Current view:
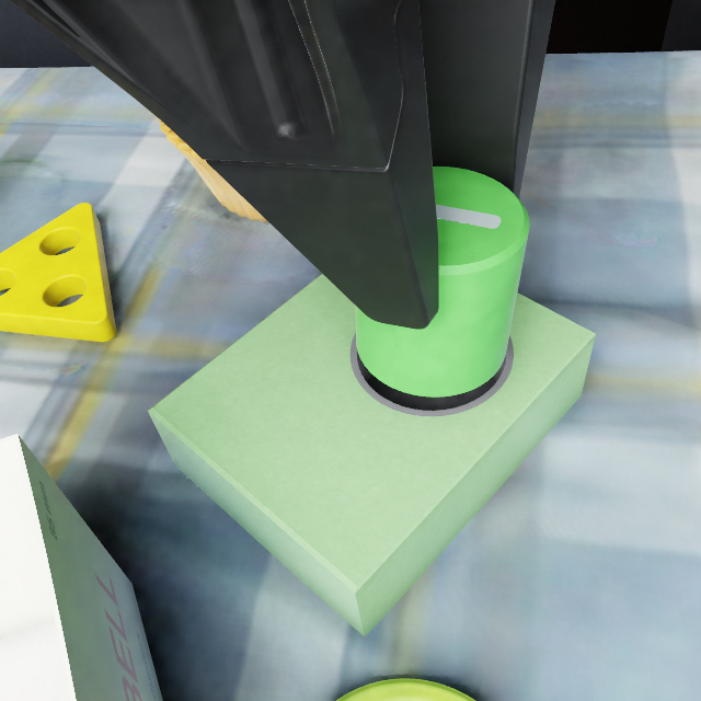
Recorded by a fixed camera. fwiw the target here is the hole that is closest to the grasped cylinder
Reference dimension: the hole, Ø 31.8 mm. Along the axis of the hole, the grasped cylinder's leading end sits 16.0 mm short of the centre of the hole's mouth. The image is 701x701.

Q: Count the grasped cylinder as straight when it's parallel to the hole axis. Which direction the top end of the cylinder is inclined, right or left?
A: It is inclined to the right.

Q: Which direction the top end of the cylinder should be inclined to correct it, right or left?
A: It should be inclined to the left.

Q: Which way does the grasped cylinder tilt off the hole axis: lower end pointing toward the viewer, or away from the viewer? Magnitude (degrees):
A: 3 deg toward

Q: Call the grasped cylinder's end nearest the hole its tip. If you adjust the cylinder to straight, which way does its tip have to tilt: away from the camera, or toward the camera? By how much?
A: Away from the camera, 3 degrees

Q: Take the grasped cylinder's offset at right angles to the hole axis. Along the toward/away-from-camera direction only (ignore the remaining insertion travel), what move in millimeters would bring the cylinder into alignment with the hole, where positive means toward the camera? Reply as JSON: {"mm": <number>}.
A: {"mm": -11.8}

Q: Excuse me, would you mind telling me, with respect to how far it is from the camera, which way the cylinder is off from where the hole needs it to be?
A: Too near the camera

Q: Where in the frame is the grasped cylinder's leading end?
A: [430, 342]

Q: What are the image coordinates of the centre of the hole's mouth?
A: [430, 350]

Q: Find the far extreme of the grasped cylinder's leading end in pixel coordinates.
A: [429, 292]

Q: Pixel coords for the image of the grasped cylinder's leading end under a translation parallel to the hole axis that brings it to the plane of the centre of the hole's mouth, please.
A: [431, 394]

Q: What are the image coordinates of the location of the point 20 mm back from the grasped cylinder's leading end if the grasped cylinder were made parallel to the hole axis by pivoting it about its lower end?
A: [429, 264]

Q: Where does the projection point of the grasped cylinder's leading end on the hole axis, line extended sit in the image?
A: [430, 298]
